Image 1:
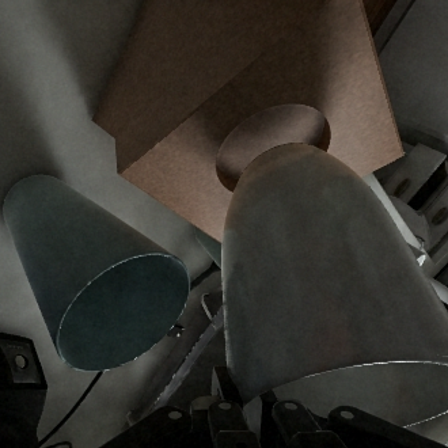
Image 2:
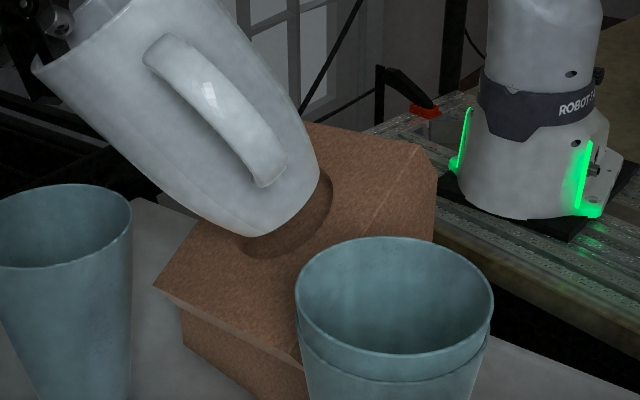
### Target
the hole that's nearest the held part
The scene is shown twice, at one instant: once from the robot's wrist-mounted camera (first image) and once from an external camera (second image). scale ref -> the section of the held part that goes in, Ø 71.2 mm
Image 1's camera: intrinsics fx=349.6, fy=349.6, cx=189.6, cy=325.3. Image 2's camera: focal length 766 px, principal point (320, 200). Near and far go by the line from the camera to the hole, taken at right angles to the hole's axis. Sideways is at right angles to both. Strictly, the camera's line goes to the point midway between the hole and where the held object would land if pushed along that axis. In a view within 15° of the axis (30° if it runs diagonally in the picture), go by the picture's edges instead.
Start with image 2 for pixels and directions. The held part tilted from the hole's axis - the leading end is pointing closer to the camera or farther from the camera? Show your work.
Leading end at (278, 198)
50 mm back along its center line: (225, 139)
If it were straight, that would be at (233, 146)
The difference has a component of 12.0 px farther from the camera
At about 1.05 px/mm, that's 12.0 / 1.05 = 11.4 mm
Its back end leans asin(11.4 / 50) = 13° that way, so its leading end points closer to the camera
So: Closer
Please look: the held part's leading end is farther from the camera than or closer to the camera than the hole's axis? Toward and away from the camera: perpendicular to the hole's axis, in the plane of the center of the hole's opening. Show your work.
Image 2: leading end at (278, 198), hole at (281, 209)
Image 1: leading end at (283, 188), hole at (271, 157)
Let g be the gap along the axis, d the offset away from image 2's camera, and s the offset to the right in image 2
s ≈ 2.9 mm
In image 2 it looks 6.0 mm out along the axis: 0.75 g + 0.66 d = 6.0
In image 1 it looks 20.3 mm out along the axis: 0.74 g - 0.66 d + 0.07 s = 20.3
Solving: g = 17.5 mm, d = -10.8 mm
So: Closer
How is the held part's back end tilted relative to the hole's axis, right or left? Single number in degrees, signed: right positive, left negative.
-1
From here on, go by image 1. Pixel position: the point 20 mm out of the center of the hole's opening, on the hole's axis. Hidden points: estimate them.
(278, 182)
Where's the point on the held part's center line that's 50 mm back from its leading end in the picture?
(299, 244)
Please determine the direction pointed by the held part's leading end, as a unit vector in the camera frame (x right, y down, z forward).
[-0.04, -0.84, 0.53]
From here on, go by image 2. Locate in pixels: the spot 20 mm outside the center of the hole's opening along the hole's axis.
(264, 190)
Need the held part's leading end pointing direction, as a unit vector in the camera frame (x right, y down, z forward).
[0.57, 0.66, 0.50]
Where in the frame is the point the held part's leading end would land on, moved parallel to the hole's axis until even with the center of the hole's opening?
(292, 214)
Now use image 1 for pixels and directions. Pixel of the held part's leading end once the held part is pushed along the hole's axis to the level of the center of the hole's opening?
(277, 167)
